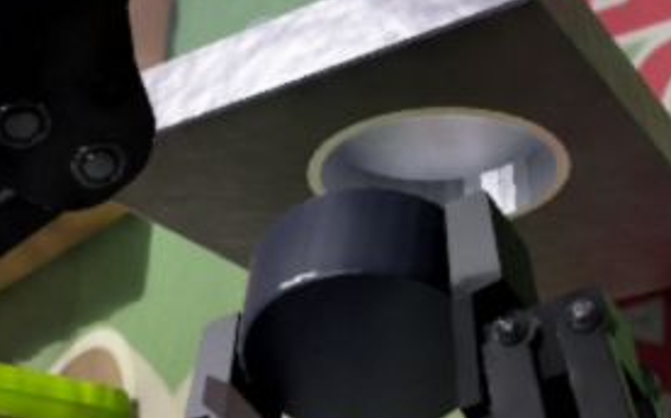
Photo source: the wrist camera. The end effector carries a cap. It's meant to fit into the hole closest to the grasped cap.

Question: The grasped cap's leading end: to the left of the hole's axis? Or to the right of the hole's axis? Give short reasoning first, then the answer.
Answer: Leading end at [369, 277], hole at [439, 176]
Gap along the axis ≈ 24.7 mm
Pushed straight in, it lands at [369, 151]
Its miss has a component of 68.9 px left
Scale that way ≈ 5.32 px/mm
Offset = 68.9 / 5.32 = 13.0 mm
=> Left

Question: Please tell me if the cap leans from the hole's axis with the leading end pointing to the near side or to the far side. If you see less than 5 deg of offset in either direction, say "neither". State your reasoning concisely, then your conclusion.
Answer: If it were straight, the cap would be seen about 68° from end-on
It's seen about 45° from end-on
Its back end leans 68 - 45 = 23° to the near side, so its leading end points to the far side
=> Far side

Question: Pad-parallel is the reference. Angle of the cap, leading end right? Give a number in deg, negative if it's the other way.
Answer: 0

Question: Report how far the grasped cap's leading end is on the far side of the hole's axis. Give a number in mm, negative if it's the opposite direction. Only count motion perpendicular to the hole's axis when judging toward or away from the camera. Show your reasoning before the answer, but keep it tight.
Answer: Leading end at [369, 277], hole at [439, 176]
Gap along the axis ≈ 24.7 mm
Pushed straight in, it lands at [369, 151]
Its miss has a component of 26.7 px to the near side
Scale that way ≈ 2.56 px/mm
Offset = 26.7 / 2.56 = 10.4 mm
=> -10.4
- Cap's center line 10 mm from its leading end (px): [367, 322]
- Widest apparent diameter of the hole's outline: 237 px
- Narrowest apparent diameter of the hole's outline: 112 px
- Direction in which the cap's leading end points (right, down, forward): [-0.02, -0.57, 0.82]
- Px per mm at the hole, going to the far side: 2.4
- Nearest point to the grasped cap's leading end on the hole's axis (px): [444, 298]
